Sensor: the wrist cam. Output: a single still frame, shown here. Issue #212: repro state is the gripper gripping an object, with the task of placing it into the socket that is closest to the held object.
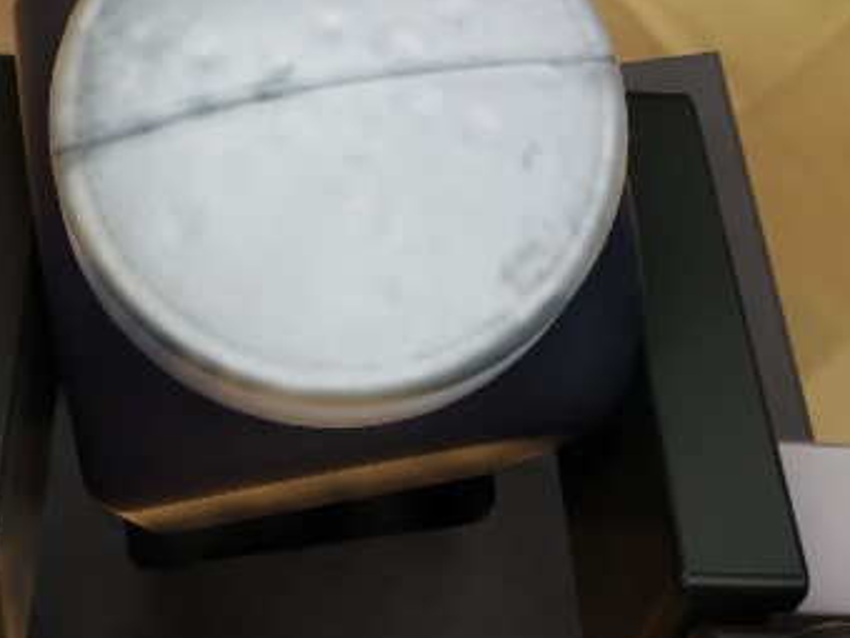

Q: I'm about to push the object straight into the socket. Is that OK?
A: Not yet. Twist the object 2.6 degrees clockwise, as seen from its back end. Shift the object 1.6 mm toward the bottom of the picture. Then push it straight in.
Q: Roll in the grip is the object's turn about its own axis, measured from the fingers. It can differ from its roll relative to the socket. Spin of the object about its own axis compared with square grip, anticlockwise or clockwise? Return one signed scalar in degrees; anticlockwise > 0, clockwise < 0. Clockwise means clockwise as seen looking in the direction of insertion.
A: 12.5
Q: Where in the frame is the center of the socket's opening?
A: (280, 356)
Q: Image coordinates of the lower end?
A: (290, 318)
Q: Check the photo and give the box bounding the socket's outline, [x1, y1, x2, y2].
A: [74, 155, 501, 573]
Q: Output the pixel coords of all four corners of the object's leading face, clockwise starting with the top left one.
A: (80, 174), (430, 114), (512, 469), (139, 539)
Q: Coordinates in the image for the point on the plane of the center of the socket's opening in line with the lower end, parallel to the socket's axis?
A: (285, 340)
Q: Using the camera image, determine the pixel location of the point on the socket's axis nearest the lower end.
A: (285, 335)
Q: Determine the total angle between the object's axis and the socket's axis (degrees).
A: 1.6
